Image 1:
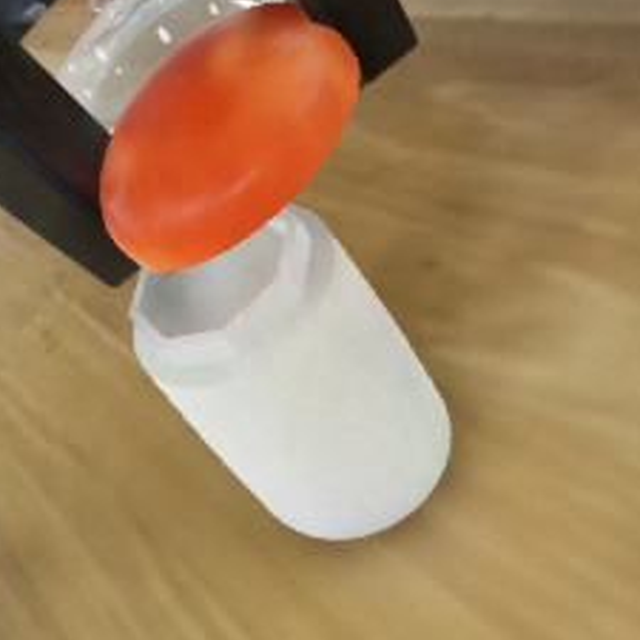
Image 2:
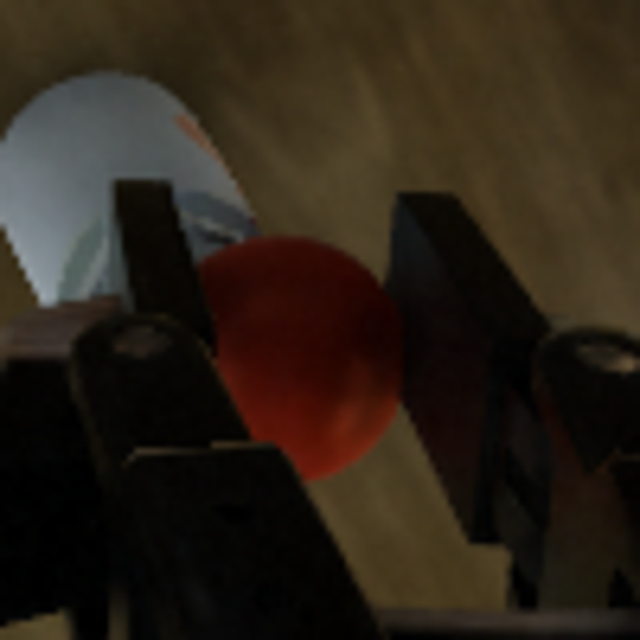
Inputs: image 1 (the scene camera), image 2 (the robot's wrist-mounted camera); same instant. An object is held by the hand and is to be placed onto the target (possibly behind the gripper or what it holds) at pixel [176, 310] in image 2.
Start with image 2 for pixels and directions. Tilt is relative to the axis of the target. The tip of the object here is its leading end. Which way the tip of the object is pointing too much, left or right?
It points too much to the right.
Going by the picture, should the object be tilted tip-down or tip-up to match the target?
tip-up
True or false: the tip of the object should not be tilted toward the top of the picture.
False
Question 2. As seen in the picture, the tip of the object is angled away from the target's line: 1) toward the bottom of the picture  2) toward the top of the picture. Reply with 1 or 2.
1
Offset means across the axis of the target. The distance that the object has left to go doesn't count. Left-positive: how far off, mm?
-9.2 mm
